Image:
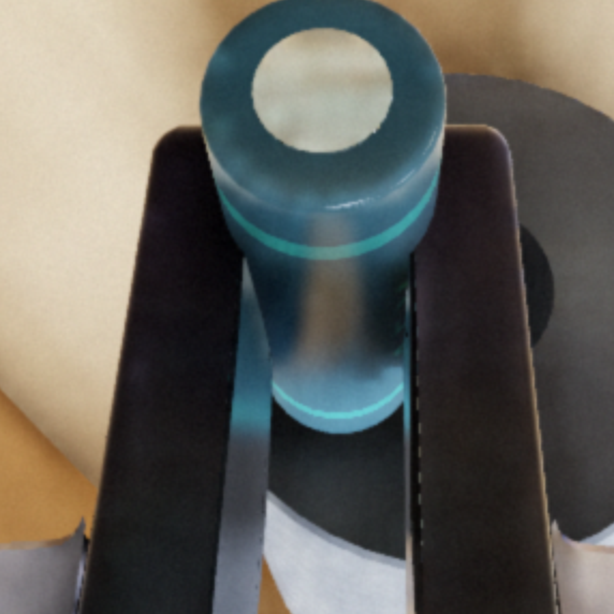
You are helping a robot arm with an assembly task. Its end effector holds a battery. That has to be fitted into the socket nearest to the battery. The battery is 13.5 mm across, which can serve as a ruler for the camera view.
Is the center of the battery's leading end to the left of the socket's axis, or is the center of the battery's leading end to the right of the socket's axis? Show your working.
Leading end at (340, 358), socket at (454, 286)
Gap along the axis ≈ 1.5 mm
Pushed straight in, it lands at (342, 365)
Its miss has a component of 119.8 px to the left
Scale that way ≈ 11.04 px/mm
Offset = 119.8 / 11.04 = 10.9 mm
So: left

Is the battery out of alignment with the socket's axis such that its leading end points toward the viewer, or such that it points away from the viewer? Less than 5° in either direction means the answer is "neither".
away

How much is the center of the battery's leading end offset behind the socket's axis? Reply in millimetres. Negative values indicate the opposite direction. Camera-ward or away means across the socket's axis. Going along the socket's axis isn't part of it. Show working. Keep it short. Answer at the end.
Leading end at (340, 358), socket at (454, 286)
Gap along the axis ≈ 1.5 mm
Pushed straight in, it lands at (342, 365)
Its miss has a component of 68.0 px toward the viewer
Scale that way ≈ 10.31 px/mm
Offset = 68.0 / 10.31 = 6.6 mm
So: -6.6

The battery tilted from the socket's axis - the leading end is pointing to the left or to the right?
left

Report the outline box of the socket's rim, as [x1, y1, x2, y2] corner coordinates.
[356, 200, 554, 380]

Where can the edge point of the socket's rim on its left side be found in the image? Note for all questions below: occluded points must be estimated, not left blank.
(356, 295)

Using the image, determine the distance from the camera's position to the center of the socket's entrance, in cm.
11.9 cm

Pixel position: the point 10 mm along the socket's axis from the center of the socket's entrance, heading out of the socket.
(453, 231)

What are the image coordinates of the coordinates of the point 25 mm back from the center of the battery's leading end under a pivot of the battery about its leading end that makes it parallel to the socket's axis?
(313, 211)
